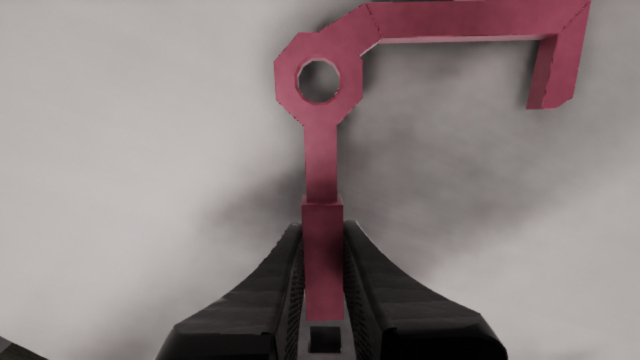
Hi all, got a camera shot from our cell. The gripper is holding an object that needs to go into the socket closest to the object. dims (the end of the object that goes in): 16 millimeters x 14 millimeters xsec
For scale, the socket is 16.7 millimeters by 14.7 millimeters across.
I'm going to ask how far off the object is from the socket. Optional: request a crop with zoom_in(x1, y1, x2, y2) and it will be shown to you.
zoom_in(220, 160, 420, 360)
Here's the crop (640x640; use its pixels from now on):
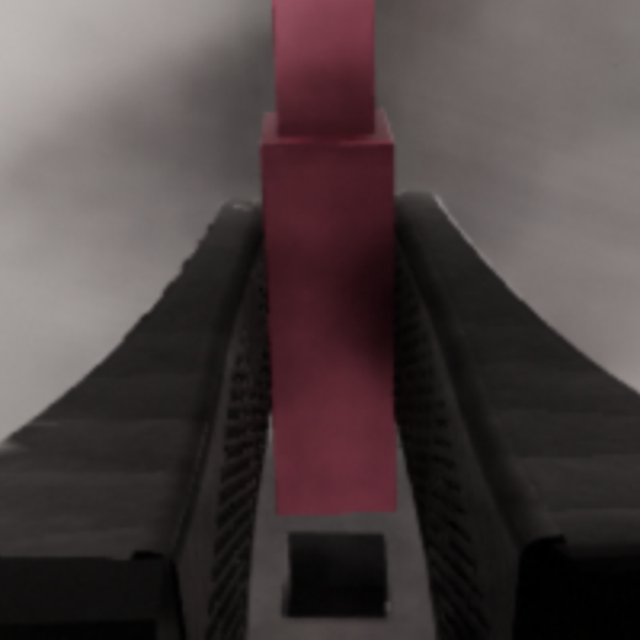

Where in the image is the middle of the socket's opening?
[335, 573]

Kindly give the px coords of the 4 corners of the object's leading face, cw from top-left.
[278, 447], [386, 443], [396, 513], [276, 517]

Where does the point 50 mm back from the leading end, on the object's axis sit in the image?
[326, 140]

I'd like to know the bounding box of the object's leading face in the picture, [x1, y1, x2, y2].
[276, 443, 396, 517]

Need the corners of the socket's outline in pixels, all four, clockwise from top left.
[287, 532], [385, 533], [389, 618], [280, 617]

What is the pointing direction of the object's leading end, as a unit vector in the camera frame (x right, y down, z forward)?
[0.03, 0.97, 0.24]

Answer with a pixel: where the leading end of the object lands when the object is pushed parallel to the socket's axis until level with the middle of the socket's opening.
[338, 618]

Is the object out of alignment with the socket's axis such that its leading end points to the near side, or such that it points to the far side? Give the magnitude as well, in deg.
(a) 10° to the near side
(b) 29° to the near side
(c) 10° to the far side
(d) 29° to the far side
a

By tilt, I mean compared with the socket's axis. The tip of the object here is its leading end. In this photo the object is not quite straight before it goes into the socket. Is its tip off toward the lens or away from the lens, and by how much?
Toward the lens, 10°

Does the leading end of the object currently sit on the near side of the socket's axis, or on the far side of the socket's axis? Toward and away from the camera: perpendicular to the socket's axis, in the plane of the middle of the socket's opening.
near side

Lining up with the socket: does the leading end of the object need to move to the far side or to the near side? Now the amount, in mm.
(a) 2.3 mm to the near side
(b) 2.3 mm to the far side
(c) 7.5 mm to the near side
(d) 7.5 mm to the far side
d
